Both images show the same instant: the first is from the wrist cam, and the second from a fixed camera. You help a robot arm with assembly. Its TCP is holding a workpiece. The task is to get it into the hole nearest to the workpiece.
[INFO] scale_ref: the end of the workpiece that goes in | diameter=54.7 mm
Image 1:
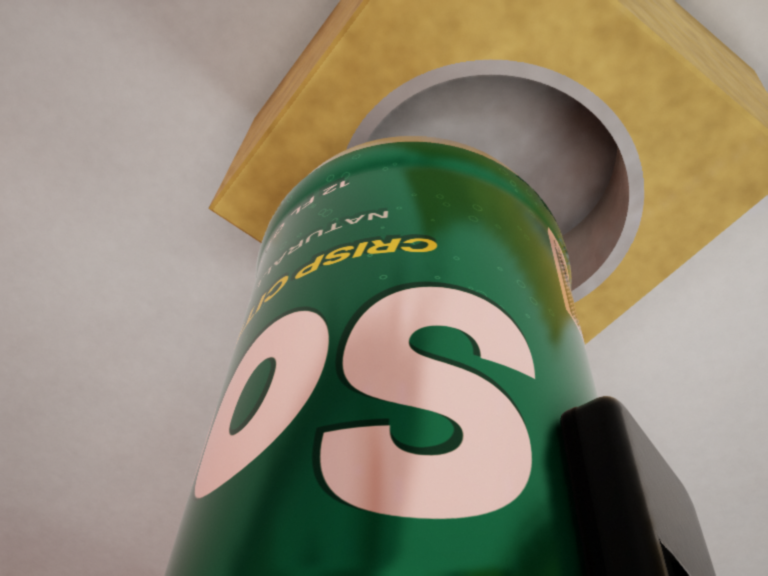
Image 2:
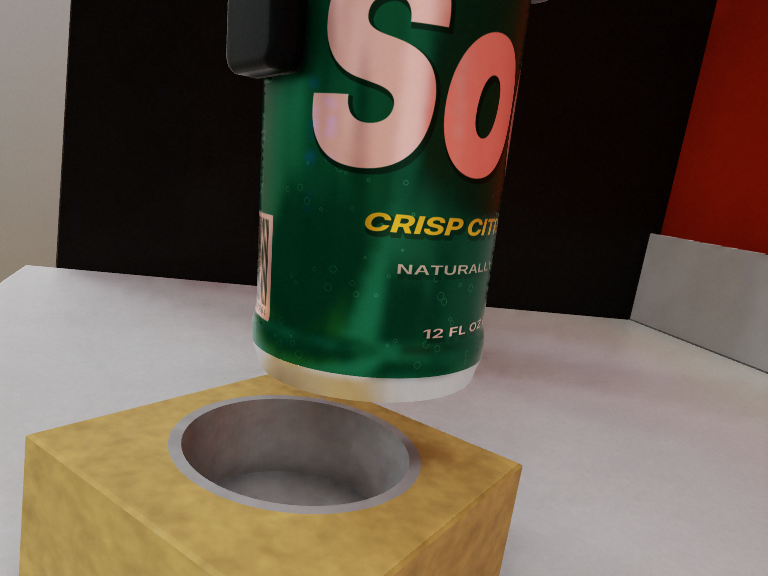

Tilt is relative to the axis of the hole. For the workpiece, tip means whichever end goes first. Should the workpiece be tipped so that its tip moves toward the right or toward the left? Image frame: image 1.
Its tip should move toward the right.
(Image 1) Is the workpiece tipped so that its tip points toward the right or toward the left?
Its tip points toward the left.
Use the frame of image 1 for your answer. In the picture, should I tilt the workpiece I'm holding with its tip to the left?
No
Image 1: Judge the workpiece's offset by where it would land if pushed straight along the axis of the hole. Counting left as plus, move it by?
-13 mm
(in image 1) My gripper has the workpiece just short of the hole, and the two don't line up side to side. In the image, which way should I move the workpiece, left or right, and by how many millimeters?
Right, 13 mm
